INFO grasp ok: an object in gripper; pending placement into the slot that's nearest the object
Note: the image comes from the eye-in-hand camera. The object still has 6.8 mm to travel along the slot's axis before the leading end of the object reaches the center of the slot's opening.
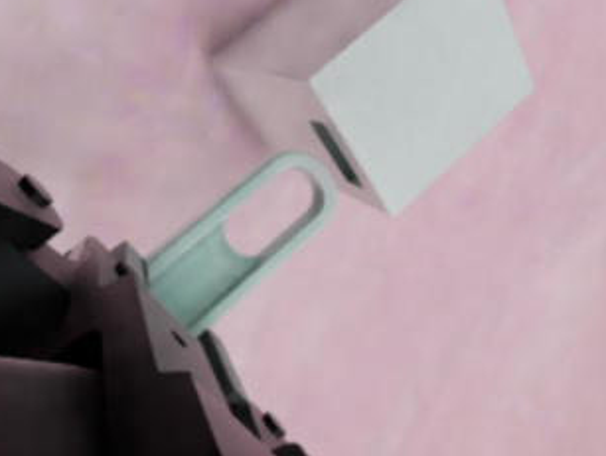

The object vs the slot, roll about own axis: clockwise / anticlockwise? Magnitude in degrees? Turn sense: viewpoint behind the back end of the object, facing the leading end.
Anticlockwise, 12 deg

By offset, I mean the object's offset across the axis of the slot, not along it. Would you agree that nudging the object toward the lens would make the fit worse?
Yes

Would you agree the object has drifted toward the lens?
Yes

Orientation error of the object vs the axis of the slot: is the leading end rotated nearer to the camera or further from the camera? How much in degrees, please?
Nearer, 1 deg

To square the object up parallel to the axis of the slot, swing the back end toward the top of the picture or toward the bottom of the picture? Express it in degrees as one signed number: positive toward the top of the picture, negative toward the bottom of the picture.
0

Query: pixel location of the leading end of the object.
[322, 167]

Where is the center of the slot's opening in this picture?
[336, 154]

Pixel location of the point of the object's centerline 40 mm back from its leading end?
[195, 276]

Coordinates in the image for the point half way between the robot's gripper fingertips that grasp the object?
[139, 329]

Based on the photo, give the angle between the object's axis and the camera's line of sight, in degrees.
77 deg

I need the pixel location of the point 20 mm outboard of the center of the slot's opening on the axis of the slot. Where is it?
[278, 205]

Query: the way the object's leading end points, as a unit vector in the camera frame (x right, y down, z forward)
[0.75, -0.65, 0.12]

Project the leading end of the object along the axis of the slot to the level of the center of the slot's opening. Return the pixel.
[342, 149]

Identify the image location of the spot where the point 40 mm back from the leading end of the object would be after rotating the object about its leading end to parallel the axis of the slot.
[195, 278]
